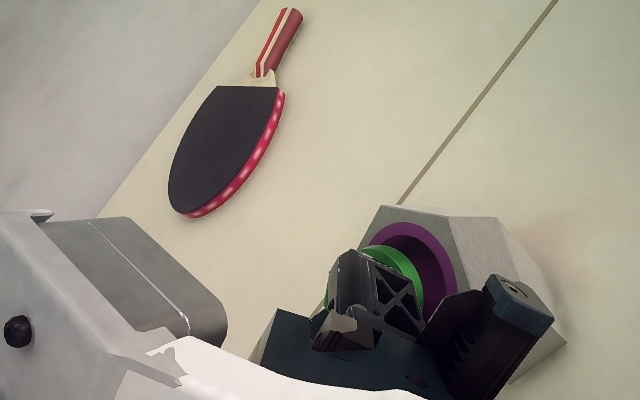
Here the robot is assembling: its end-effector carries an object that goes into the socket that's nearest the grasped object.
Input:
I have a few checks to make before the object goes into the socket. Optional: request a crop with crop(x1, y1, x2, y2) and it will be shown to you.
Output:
crop(250, 160, 490, 400)
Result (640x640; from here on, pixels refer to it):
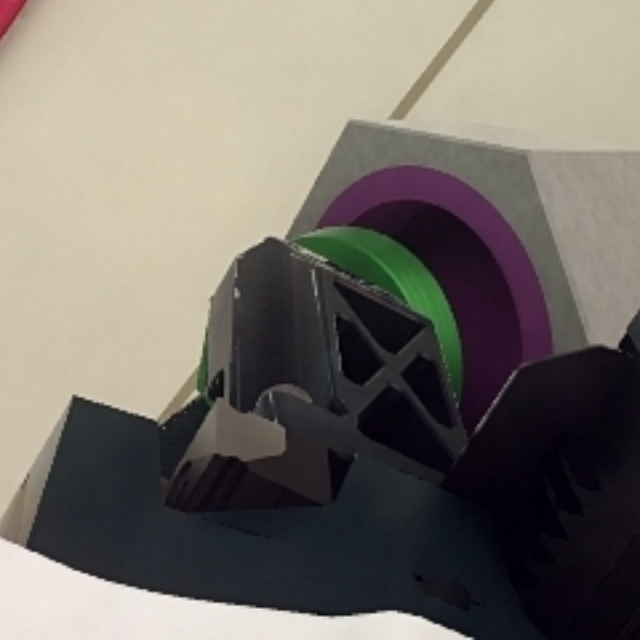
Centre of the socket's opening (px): [409, 339]
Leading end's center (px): [343, 363]
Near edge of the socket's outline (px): [519, 324]
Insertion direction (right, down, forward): [0.80, 0.02, 0.60]
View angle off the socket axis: 44°
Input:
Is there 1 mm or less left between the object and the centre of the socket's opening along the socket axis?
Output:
No
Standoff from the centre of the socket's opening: 9.7 mm
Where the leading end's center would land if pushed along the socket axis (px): [388, 357]
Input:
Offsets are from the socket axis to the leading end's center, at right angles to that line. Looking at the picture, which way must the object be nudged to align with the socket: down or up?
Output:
Up
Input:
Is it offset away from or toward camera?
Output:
Away
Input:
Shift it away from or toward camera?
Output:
Toward
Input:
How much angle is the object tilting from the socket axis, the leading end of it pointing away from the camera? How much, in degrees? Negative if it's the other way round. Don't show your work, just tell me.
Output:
12
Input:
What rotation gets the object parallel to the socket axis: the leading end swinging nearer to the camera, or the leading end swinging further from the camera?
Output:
Nearer
